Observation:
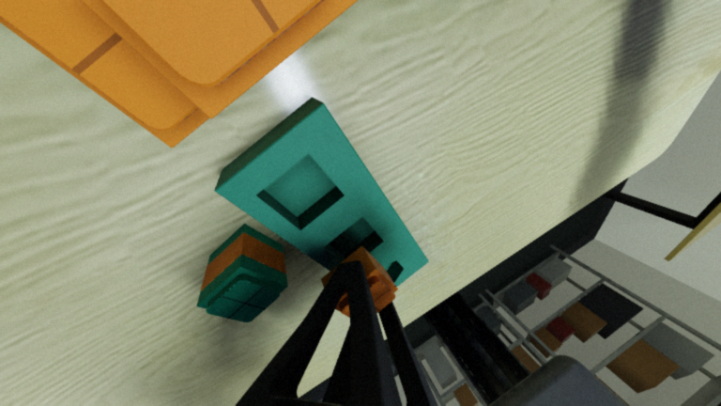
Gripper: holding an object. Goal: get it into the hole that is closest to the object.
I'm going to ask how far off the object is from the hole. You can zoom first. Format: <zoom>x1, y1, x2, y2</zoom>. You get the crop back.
<zoom>270, 200, 430, 360</zoom>
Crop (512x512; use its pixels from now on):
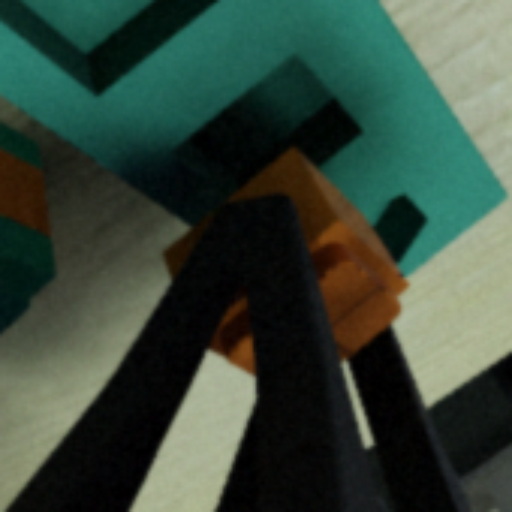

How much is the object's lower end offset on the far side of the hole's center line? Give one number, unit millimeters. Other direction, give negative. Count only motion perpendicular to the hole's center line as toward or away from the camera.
6.0

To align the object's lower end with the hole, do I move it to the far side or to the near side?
near side

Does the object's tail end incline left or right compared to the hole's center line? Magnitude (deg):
1° right

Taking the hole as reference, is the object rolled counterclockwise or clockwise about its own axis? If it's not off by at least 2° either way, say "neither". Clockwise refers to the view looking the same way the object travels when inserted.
neither

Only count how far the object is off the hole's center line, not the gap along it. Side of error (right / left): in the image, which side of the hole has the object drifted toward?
Left

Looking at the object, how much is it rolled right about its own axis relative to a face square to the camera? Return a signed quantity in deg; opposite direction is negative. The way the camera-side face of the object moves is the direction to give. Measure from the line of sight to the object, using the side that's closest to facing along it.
-16
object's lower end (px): (270, 232)
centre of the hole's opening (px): (273, 141)
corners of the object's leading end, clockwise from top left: (161, 252), (293, 145), (363, 215), (249, 307)
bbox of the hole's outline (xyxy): [168, 52, 364, 219]
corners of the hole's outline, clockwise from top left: (168, 153), (295, 52), (364, 131), (253, 219)
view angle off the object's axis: 53°
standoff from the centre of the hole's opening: 15.8 mm
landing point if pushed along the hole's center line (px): (244, 178)
